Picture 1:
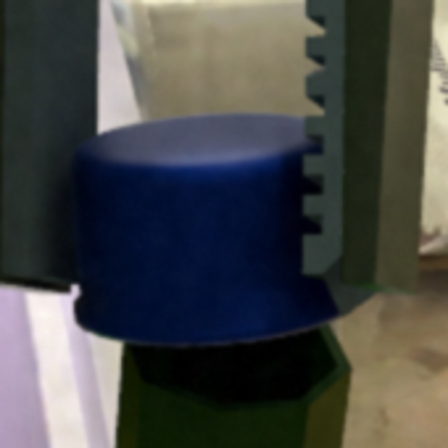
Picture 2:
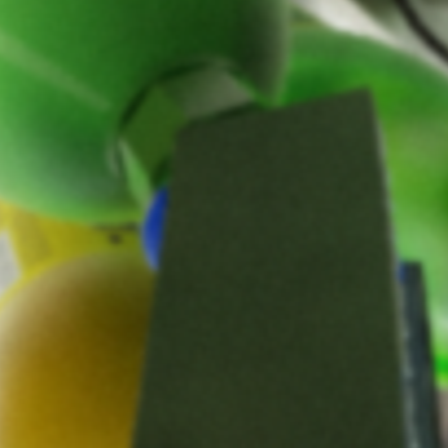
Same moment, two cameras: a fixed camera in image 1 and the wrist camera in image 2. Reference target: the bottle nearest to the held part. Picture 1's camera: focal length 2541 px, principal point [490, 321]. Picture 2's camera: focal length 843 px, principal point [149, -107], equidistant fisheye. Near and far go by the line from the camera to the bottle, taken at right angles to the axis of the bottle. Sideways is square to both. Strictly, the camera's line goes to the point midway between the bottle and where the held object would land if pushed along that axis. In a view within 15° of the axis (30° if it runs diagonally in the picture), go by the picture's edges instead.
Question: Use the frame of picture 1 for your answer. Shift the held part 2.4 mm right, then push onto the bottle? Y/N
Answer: No. Tilt the held part's tail end 10 degrees right and 15 degrees closer to the camera, pivoting on its leading end. Then make that move, and push it straight on.
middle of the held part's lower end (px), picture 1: [220, 303]
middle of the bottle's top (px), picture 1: [237, 350]
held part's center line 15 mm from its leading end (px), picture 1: [208, 169]
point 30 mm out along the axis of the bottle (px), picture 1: [263, 105]
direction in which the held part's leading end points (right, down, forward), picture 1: [0.05, 0.96, 0.28]
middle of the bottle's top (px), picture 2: [232, 183]
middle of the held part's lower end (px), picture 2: [253, 214]
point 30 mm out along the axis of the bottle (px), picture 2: [336, 298]
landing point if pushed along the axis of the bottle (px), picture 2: [238, 196]
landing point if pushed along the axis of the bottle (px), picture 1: [215, 345]
